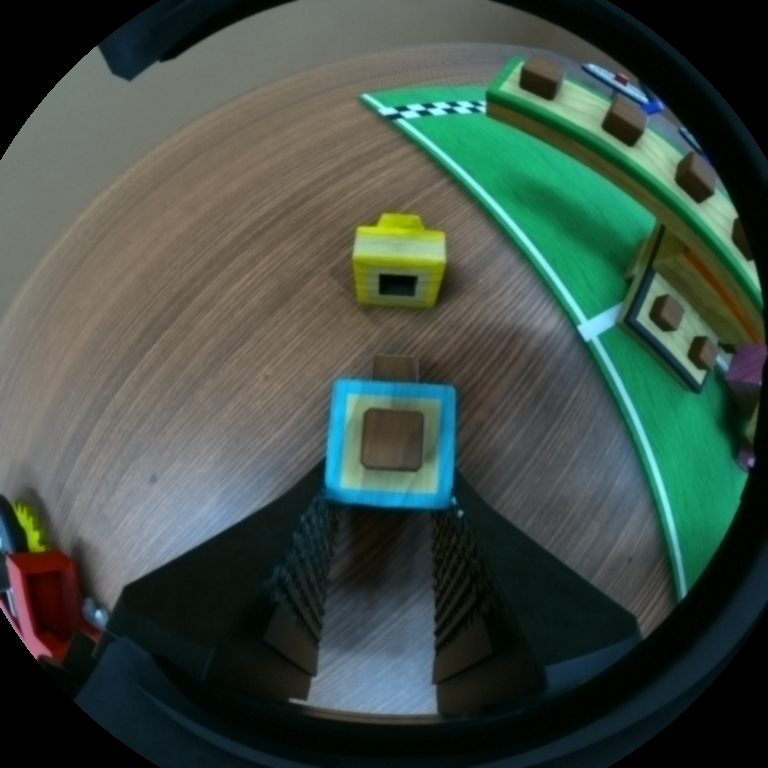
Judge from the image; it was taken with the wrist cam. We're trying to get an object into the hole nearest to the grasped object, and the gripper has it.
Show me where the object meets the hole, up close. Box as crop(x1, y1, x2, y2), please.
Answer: crop(250, 180, 570, 500)
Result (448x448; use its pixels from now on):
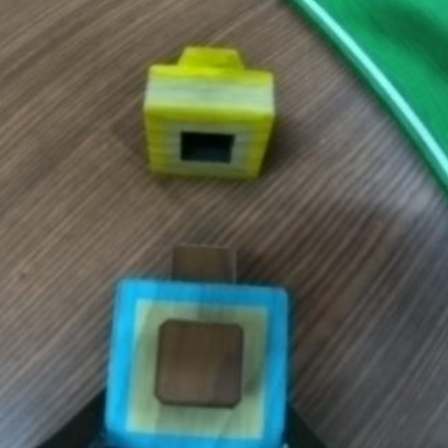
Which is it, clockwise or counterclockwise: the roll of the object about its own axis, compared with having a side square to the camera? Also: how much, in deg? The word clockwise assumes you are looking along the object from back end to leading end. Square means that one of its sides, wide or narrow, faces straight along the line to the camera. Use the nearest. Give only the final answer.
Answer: clockwise, 1°
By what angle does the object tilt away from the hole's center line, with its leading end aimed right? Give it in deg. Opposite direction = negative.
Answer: 0
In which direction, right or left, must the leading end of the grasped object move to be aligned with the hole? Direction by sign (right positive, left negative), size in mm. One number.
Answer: -0.5
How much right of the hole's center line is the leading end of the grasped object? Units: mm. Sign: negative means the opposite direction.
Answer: 0.5
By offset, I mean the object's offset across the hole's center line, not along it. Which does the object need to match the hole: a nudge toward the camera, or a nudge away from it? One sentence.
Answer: It needs a nudge away from the camera.
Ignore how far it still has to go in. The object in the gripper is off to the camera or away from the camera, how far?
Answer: To the camera, 5.0 mm.
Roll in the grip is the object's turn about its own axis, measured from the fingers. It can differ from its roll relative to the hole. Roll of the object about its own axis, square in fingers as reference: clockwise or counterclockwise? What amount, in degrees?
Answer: clockwise, 1°
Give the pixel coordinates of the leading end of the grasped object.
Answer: (203, 253)
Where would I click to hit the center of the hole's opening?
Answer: (206, 148)
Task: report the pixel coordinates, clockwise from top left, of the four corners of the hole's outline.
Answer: (179, 131), (236, 134), (230, 163), (180, 160)
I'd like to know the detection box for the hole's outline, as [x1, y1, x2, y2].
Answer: [179, 131, 236, 163]
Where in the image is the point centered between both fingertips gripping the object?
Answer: (194, 402)
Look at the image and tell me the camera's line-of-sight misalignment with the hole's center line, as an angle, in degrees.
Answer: 56°
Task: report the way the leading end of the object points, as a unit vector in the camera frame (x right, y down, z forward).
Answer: [0.06, -0.96, 0.28]
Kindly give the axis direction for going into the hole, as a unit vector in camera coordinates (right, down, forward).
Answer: [0.06, -0.96, 0.27]
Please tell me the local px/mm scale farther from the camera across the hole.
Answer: 2.1
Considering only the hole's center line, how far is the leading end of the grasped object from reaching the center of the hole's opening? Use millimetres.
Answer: 31.9 mm
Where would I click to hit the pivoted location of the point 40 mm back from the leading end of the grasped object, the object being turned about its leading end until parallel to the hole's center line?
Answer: (193, 437)
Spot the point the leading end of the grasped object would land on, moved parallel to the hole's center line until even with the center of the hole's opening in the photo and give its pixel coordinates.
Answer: (208, 137)
